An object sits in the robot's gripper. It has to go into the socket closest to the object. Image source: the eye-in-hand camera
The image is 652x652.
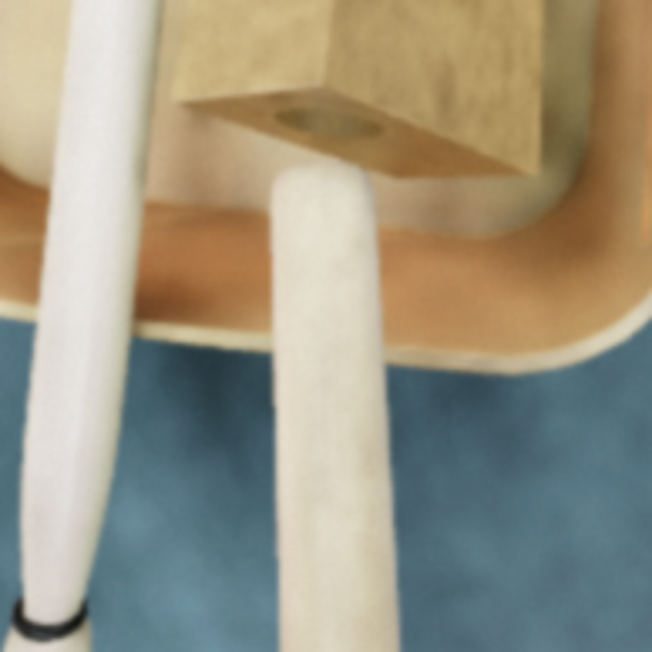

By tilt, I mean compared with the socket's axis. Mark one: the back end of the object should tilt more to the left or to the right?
left
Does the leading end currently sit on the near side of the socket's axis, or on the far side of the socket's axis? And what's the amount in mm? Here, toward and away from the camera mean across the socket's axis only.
Hard to tell from this view: probably between 4.0 mm to the near side and 6.0 mm to the far side. I'd look again from closer, or from another side.
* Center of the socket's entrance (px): x=330, y=124
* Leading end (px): x=321, y=164
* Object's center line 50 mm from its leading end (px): x=333, y=556
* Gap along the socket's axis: 6.3 mm
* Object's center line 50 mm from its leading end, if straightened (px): x=274, y=554
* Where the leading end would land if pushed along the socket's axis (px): x=326, y=123
